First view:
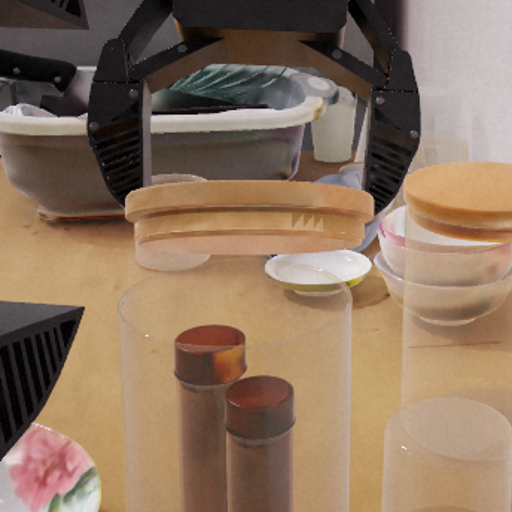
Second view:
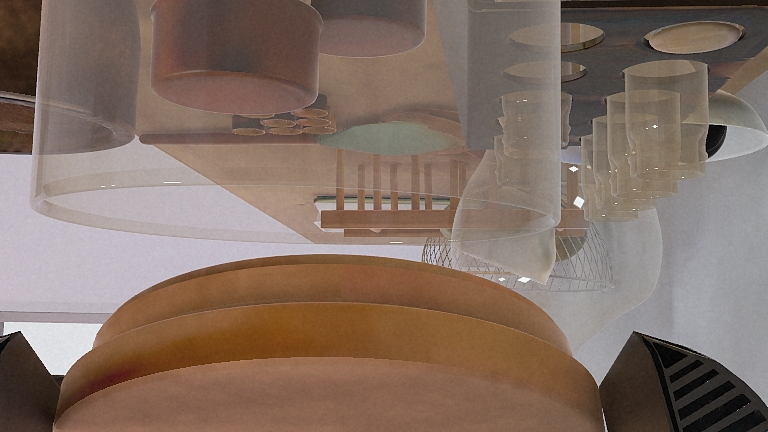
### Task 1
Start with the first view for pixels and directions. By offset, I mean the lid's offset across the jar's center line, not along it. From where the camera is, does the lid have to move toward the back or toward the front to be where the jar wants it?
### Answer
back

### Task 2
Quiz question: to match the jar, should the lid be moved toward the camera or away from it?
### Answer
Away from it

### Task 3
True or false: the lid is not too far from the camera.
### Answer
True

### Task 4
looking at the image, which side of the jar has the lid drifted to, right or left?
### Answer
right

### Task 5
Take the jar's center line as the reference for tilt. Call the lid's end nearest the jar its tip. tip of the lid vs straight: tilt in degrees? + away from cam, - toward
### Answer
-24.9°

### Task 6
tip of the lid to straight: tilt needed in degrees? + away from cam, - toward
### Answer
+24.9°

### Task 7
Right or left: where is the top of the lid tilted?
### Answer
right

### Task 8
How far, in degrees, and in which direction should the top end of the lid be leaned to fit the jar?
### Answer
1.8° to the left

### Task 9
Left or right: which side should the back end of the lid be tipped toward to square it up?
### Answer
Left
